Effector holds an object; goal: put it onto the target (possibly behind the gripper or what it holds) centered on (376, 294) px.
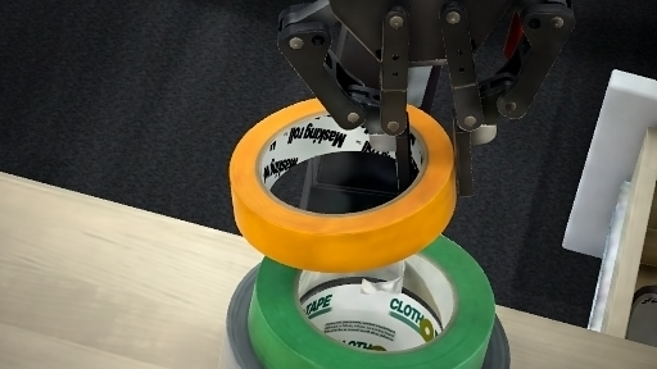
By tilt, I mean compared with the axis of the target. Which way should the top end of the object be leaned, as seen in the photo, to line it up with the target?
Right
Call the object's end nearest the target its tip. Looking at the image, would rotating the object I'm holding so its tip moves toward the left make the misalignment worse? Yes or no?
No
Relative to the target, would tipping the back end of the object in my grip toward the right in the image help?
Yes
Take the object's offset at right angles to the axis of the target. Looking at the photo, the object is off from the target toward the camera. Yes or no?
No
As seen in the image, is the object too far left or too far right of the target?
Too far left
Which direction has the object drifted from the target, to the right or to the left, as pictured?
It has drifted to the left.
